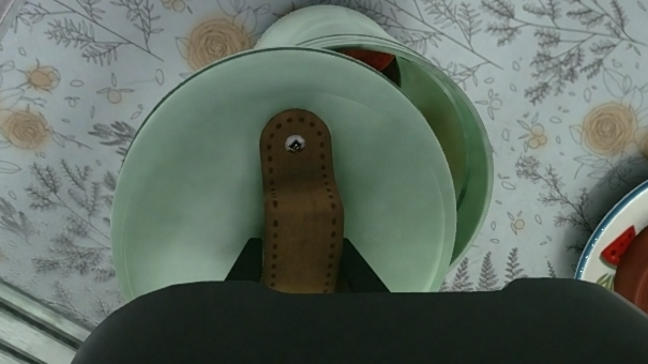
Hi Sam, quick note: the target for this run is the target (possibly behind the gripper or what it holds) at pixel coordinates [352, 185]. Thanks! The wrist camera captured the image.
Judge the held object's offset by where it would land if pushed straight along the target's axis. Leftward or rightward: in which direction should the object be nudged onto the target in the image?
Rightward
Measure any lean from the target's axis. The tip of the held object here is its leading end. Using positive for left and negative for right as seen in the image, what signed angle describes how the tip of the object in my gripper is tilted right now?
5°
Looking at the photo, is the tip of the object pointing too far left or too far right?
It's pointing too far left.
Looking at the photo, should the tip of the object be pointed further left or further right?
It should be pointed further right.
